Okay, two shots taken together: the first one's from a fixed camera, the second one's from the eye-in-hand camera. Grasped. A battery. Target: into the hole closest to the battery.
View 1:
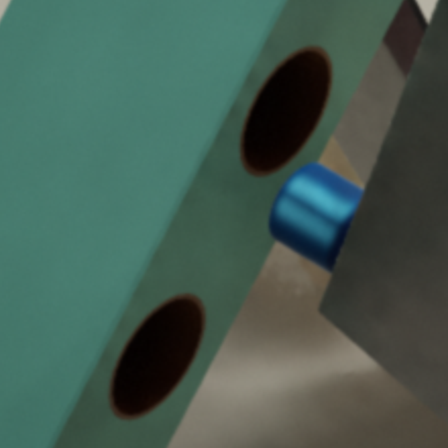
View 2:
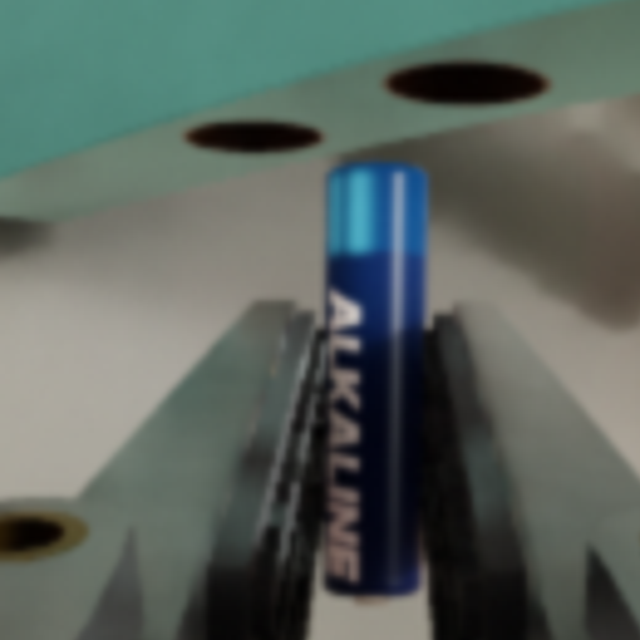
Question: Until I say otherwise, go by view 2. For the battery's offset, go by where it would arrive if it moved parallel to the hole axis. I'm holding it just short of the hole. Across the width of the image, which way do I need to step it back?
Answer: To the right.
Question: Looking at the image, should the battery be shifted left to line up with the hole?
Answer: No
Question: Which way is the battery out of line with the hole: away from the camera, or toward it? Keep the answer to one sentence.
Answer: It is out of line away from the camera.
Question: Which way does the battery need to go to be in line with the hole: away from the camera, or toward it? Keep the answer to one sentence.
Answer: It needs to go toward the camera.
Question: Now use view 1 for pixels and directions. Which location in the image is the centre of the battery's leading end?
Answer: [293, 199]
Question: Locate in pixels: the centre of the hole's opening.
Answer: [287, 111]
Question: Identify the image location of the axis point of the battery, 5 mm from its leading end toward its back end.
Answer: [327, 219]
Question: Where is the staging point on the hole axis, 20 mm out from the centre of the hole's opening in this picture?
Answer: [420, 187]
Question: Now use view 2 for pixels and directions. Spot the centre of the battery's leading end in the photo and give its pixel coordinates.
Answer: [377, 169]
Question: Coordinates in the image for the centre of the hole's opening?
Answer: [466, 84]
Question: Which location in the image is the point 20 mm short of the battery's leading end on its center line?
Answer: [374, 363]
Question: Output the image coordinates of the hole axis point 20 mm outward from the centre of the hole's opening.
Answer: [466, 278]
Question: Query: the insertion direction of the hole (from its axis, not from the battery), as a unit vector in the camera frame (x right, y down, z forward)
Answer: [0.01, -0.99, -0.11]
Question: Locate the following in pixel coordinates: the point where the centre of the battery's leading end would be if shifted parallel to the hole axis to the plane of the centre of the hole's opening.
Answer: [378, 90]
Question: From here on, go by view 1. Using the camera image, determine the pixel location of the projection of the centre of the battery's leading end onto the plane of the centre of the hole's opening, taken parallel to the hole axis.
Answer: [238, 167]
